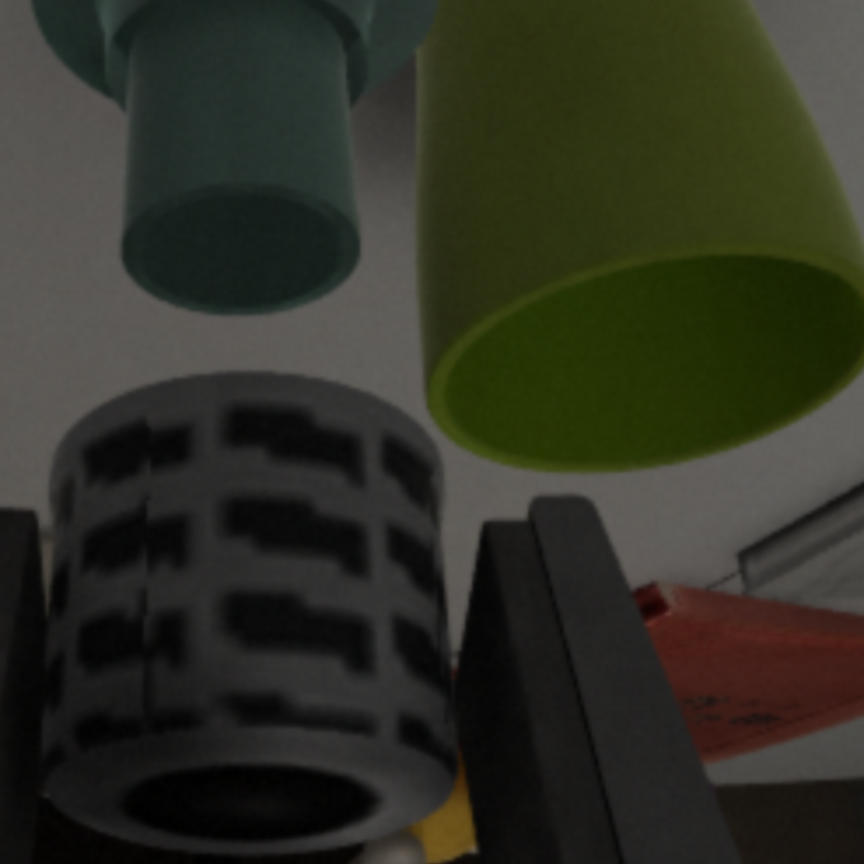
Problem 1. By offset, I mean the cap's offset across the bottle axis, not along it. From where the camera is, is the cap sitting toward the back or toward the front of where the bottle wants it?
front
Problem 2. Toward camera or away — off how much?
6.8 mm toward the camera.
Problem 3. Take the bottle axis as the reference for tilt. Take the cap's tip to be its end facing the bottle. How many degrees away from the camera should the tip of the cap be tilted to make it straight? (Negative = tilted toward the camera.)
-8°
